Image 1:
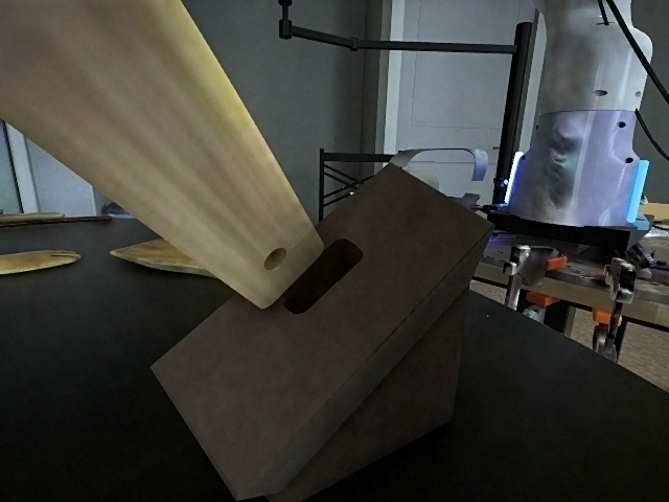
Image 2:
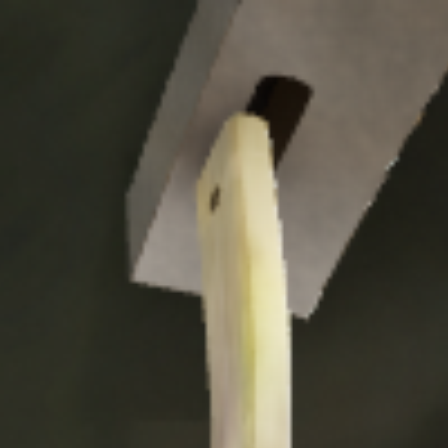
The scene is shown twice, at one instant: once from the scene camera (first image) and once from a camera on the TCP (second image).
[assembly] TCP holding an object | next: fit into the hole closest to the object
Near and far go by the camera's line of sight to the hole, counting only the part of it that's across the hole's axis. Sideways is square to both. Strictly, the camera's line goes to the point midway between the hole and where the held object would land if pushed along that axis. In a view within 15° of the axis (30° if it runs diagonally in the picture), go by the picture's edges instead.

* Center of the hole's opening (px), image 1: (321, 274)
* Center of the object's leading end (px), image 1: (291, 273)
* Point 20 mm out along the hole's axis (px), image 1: (307, 235)
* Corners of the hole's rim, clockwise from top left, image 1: (273, 295), (342, 234), (367, 253), (296, 320)
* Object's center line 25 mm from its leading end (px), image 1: (252, 233)
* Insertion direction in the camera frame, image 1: [0.12, 0.52, 0.85]
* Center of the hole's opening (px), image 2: (266, 128)
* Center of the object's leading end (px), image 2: (231, 149)
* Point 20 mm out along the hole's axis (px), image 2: (275, 176)
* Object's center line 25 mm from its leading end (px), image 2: (235, 227)
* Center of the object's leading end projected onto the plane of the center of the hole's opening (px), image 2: (230, 143)
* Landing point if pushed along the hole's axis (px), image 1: (293, 277)
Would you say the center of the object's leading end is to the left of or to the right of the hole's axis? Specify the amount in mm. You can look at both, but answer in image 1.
7.6 mm left
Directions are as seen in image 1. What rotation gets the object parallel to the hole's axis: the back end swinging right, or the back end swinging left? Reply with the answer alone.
Right
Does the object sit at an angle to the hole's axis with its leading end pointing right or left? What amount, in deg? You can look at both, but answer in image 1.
8.2° right
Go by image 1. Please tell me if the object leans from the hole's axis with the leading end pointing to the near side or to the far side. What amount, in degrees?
4.6° to the far side
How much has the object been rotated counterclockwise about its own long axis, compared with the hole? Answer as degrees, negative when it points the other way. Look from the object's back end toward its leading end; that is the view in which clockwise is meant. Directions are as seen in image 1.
-0.4
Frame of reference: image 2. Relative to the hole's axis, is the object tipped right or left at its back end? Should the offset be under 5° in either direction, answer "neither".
neither
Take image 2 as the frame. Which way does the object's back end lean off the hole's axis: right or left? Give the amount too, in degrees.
2.8° left
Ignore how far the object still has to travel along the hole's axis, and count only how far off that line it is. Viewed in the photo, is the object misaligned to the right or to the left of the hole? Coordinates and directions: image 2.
Left
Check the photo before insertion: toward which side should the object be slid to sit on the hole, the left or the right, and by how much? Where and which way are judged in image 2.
The right, 7.2 mm
